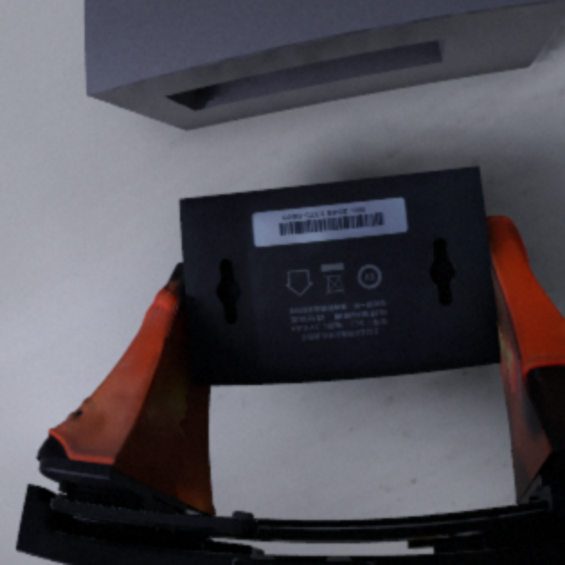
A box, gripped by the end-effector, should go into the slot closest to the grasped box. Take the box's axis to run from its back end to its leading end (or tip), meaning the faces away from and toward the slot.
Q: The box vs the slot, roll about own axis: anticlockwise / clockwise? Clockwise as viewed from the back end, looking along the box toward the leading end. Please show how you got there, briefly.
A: Across its leading end, its midline runs from [193, 203] to [473, 173]
Matched to the slot, that would run from [196, 204] to [474, 172]
So it's rolled about 3° clockwise
Final answer: Clockwise
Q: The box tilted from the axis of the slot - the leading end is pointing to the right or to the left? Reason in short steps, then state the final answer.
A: Leading end at [329, 189]
50 mm back along its center line: [347, 365]
If it were straight, that would be at [358, 360]
The difference has a component of 12.1 px to the left
At about 3.53 px/mm, that's 12.1 / 3.53 = 3.4 mm
Its back end leans asin(3.4 / 50) = 4° that way, so its leading end points to the right
Final answer: Right
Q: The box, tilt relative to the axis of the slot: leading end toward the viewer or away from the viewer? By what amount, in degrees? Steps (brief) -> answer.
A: Leading end at [329, 189]
50 mm back along its center line: [347, 365]
If it were straight, that would be at [358, 360]
The difference has a component of 3.7 px toward the viewer
At about 0.89 px/mm, that's 3.7 / 0.89 = 4.2 mm
Its back end leans asin(4.2 / 50) = 5° that way, so its leading end points away from the viewer
Final answer: Away, 5°
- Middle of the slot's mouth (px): [306, 76]
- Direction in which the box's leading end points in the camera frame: [-0.10, -0.98, 0.17]
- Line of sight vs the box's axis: 81°
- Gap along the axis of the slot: 34.4 mm
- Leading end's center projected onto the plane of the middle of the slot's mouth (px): [311, 73]
